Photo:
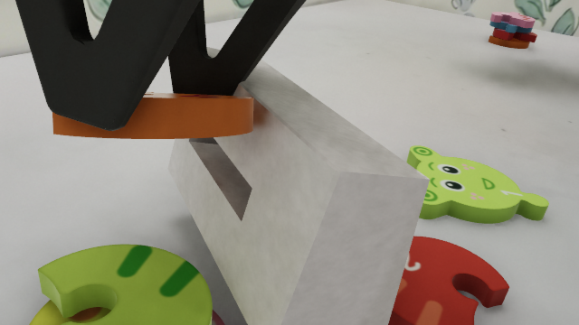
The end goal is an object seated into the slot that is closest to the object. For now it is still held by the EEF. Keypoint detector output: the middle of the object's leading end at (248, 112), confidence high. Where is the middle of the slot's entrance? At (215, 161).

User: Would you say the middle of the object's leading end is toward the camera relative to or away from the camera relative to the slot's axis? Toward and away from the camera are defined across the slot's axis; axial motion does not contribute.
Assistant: Toward
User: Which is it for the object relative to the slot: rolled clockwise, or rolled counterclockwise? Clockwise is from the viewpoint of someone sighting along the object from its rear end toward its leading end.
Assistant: Counterclockwise
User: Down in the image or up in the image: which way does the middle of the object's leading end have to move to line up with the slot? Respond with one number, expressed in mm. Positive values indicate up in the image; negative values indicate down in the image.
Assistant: -14.7
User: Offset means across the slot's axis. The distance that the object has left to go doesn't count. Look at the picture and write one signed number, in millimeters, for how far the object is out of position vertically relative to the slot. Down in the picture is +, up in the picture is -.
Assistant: -14.7 mm
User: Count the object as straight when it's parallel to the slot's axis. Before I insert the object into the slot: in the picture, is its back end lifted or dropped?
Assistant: Dropped
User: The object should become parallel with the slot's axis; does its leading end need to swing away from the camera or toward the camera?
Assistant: Away
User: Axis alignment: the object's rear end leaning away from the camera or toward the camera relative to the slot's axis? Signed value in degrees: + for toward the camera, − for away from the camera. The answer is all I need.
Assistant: -9
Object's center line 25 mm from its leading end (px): (148, 111)
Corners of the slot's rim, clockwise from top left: (195, 114), (252, 188), (241, 221), (188, 141)
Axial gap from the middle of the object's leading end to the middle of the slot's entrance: 1.3 mm
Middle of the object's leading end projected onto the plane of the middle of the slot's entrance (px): (253, 113)
